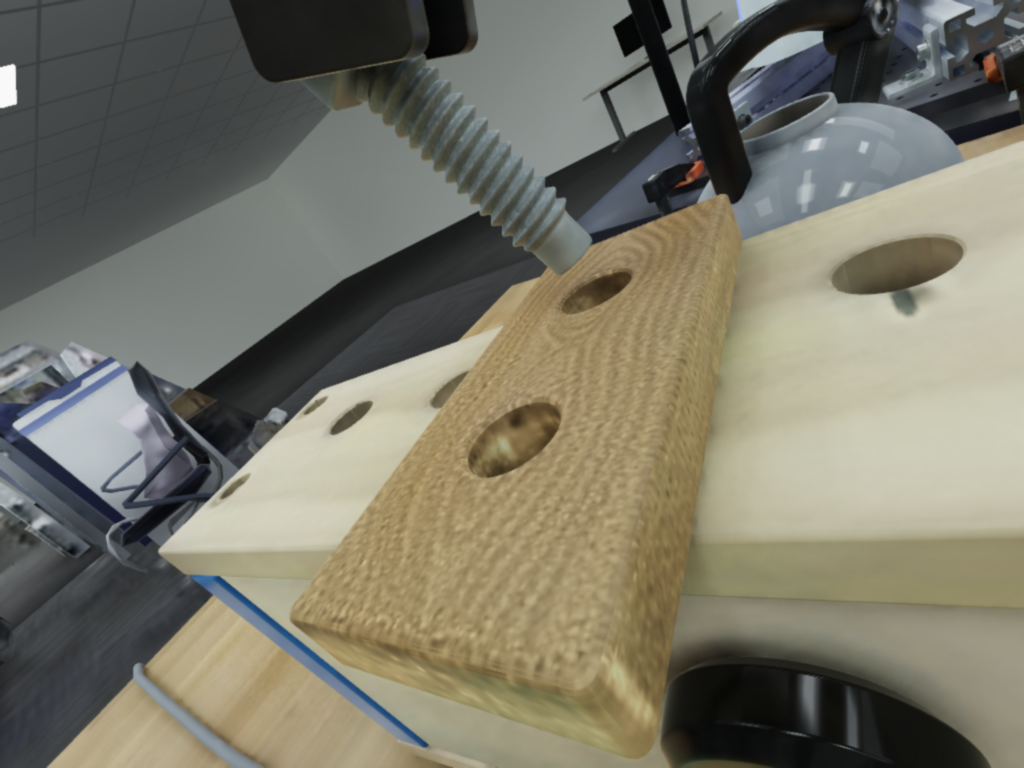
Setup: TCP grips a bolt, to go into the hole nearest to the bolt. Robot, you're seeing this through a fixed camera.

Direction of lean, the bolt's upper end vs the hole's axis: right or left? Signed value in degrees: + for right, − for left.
-18
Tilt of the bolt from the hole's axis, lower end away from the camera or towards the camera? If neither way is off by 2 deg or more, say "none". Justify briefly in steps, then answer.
If it were straight, the bolt would be seen about 75° from end-on
It's seen about 79° from end-on
Its upper end leans 79 - 75 = 4° away from the camera, so its lower end points towards the camera
Final answer: Towards
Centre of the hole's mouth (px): [594, 290]
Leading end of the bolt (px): [575, 258]
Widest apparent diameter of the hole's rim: 78 px
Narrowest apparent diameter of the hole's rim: 26 px
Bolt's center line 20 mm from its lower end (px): [487, 171]
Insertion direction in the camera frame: [0.50, 0.76, 0.41]
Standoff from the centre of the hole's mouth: 6.7 mm
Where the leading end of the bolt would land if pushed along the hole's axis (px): [592, 291]
